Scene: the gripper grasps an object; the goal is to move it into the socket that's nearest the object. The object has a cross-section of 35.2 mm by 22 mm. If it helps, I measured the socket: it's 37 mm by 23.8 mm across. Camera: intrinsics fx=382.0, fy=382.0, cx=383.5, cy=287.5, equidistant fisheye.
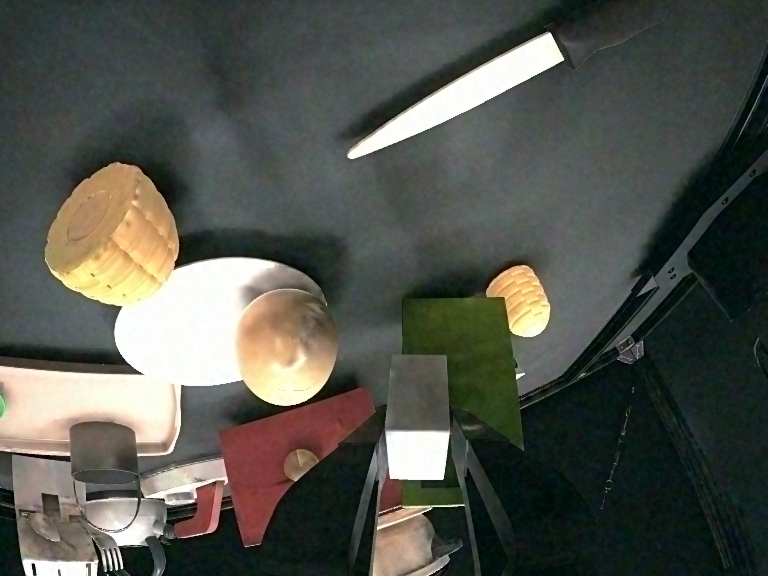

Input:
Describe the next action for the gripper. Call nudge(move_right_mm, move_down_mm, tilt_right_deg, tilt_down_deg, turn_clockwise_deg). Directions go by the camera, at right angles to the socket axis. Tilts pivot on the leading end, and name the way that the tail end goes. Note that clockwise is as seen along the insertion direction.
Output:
nudge(13.0, -0.2, 0, 21, -2)

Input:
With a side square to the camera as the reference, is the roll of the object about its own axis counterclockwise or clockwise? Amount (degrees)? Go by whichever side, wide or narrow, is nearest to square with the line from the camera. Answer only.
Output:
1° clockwise

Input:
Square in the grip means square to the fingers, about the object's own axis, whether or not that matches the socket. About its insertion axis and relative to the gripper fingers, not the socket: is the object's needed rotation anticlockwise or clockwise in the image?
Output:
anticlockwise

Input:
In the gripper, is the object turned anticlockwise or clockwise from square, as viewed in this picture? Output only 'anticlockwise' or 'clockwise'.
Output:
clockwise

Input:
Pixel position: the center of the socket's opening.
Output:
(445, 448)

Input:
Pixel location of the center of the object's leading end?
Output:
(417, 443)

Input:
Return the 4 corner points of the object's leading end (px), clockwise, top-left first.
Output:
(395, 410), (442, 410), (443, 481), (389, 480)

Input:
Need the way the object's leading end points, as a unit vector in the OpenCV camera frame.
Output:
[0.06, 0.82, 0.57]
